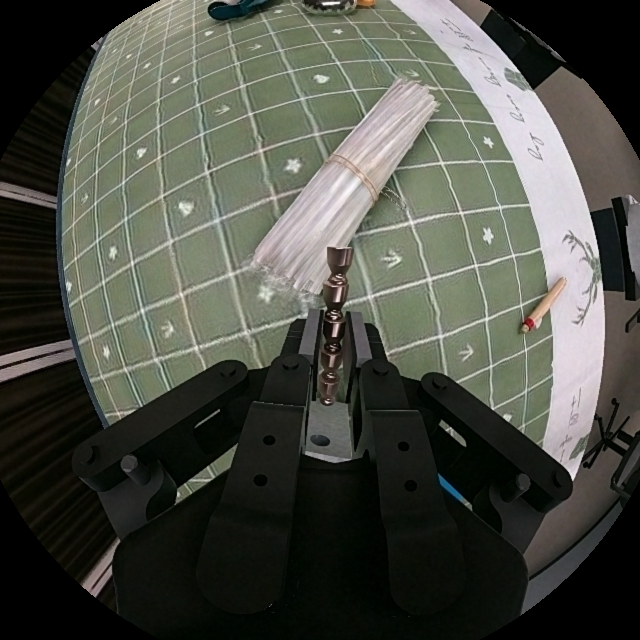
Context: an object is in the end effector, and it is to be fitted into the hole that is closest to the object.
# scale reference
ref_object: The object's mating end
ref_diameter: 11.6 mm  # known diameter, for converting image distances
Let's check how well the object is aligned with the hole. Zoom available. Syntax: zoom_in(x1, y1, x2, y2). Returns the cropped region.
zoom_in(240, 300, 440, 500)
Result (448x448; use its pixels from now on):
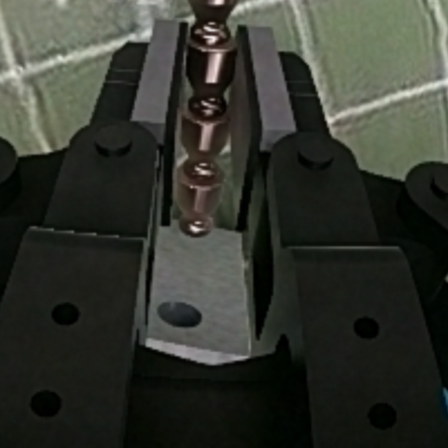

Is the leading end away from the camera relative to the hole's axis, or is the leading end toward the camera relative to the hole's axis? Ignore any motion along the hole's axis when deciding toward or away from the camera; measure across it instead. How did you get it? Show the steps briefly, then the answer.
Leading end at (195,227), hole at (179,314)
Gap along the axis ≈ 28.6 mm
Pushed straight in, it lands at (171,320)
Its miss has a component of 8.5 px toward the camera
Scale that way ≈ 2.09 px/mm
Offset = 8.5 / 2.09 = 4.1 mm
Final answer: Toward

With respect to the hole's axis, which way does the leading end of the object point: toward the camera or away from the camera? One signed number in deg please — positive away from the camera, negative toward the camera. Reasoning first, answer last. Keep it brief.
If it were straight, the object would be seen about 65° from end-on
It's seen about 52° from end-on
Its back end leans 65 - 52 = 13° toward the camera, so its leading end points away from the camera
Final answer: 13

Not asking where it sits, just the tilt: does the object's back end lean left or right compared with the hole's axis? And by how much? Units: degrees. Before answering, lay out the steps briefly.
Leading end at (195,227)
50 mm back along its center line: (212,29)
If it were straight, that would be at (244,24)
The difference has a component of 28.1 px left
At about 4.73 px/mm, that's 28.1 / 4.73 = 5.9 mm
Its back end leans asin(5.9 / 50) = 7° that way, so its leading end points right
Final answer: Left, 7°

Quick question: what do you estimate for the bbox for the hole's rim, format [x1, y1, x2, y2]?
[156, 301, 202, 327]

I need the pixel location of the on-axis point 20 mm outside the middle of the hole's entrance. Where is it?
(196,252)

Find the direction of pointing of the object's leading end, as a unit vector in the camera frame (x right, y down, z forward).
[-0.06, 0.94, 0.33]

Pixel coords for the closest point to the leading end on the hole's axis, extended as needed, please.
(203,222)
